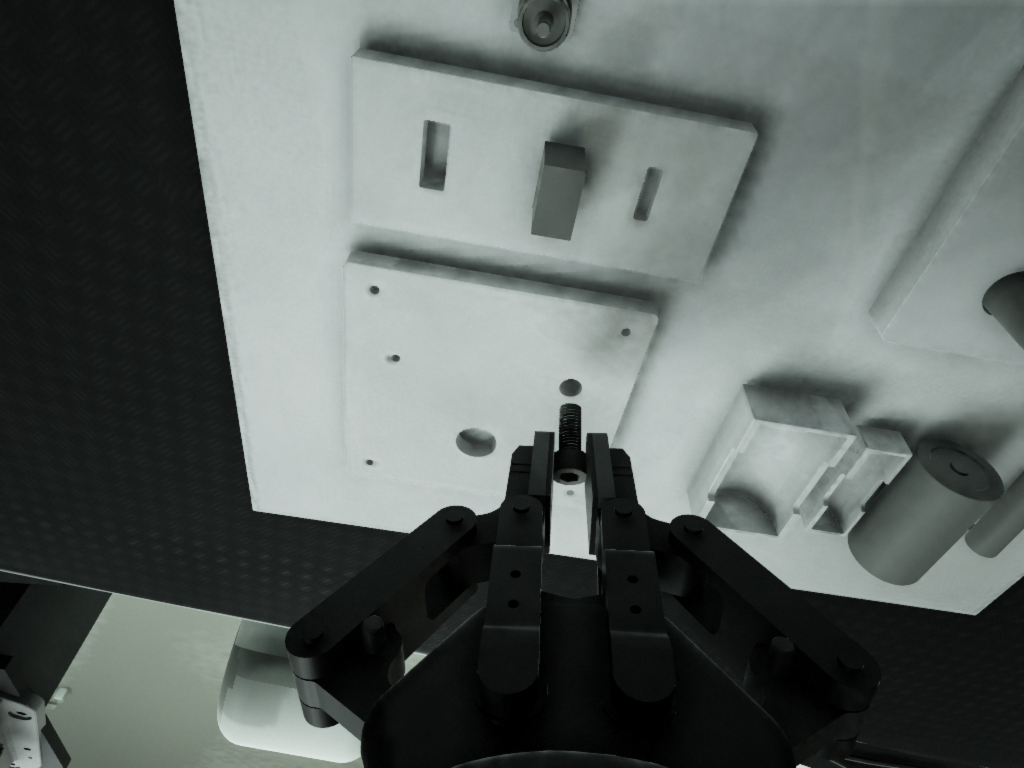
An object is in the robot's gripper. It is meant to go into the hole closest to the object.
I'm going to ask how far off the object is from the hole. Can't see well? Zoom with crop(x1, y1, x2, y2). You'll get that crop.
crop(480, 300, 680, 500)
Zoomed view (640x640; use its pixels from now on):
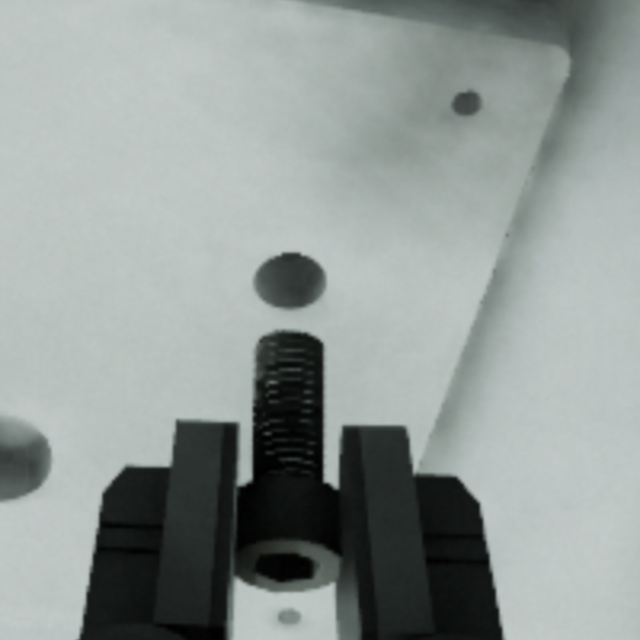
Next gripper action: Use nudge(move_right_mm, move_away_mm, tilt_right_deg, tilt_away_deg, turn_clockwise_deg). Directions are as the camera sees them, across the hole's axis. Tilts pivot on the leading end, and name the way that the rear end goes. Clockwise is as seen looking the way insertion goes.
nudge(0.3, 4.8, 1, -14, 0)
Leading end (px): (289,346)
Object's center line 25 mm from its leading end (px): (287,543)
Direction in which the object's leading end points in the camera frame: [0.06, -0.82, 0.57]
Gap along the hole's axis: 16.7 mm
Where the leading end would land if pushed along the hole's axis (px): (287,251)
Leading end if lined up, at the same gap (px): (292,377)
